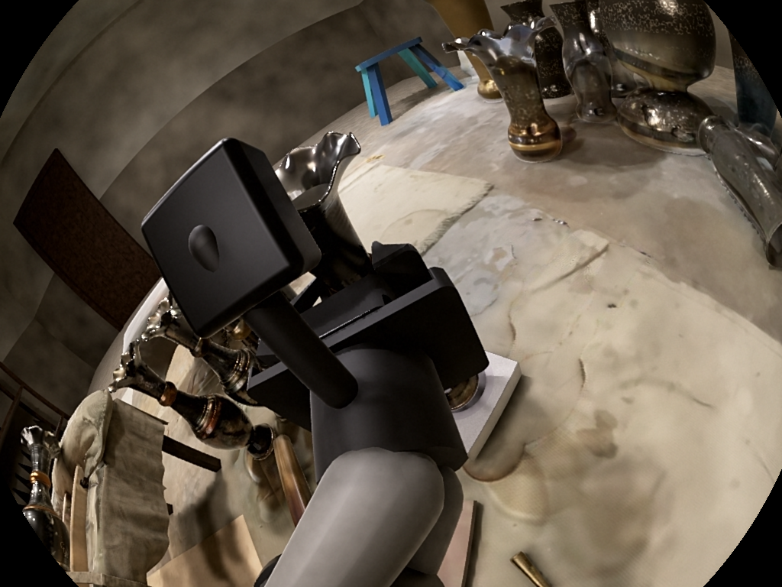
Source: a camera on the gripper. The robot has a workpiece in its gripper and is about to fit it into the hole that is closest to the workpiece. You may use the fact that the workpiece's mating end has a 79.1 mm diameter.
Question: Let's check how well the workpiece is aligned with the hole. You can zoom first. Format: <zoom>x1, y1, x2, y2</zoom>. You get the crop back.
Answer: <zoom>310, 220, 560, 470</zoom>
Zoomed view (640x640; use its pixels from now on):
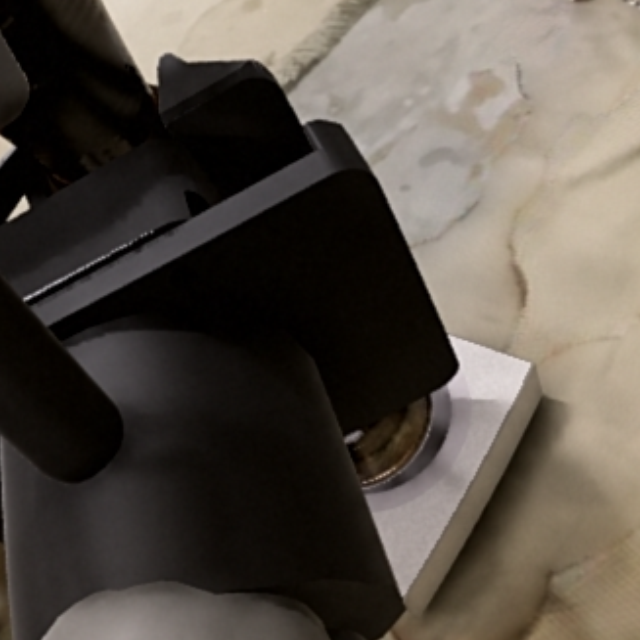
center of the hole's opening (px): (372, 417)
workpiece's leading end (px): (355, 414)
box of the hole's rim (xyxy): [297, 346, 451, 493]
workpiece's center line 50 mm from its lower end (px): (323, 379)
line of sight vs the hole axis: 29 deg
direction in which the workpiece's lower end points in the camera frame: [0.44, 0.56, 0.70]
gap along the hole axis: 0.014 m
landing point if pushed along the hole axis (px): (364, 424)

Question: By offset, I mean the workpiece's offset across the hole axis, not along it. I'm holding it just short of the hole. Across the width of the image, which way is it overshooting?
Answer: To the left.

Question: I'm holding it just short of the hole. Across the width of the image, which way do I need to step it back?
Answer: To the right.

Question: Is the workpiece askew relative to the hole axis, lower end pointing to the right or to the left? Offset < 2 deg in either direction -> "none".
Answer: none

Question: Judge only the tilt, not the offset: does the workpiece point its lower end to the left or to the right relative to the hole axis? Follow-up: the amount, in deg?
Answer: left, 1 deg

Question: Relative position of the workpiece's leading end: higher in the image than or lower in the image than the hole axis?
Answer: lower

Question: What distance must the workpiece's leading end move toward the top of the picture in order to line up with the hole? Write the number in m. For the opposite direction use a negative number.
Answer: 0.003

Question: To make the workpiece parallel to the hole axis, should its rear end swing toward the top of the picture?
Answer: yes
